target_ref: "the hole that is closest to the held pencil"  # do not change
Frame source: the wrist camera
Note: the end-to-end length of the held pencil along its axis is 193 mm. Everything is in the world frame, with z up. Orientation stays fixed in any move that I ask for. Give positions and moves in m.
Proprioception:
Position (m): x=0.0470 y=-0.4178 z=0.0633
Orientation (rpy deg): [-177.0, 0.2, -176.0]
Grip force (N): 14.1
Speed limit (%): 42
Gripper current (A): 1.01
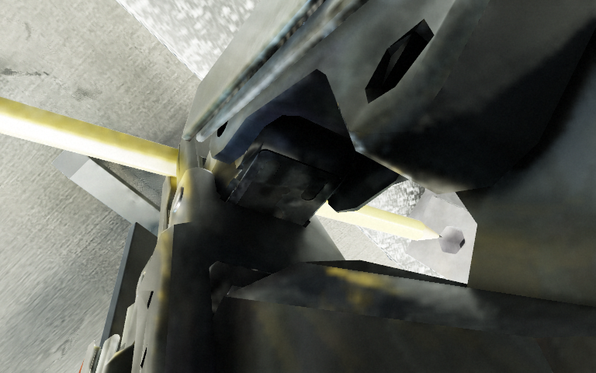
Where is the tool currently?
x=0.0470 y=-0.4178 z=0.0633
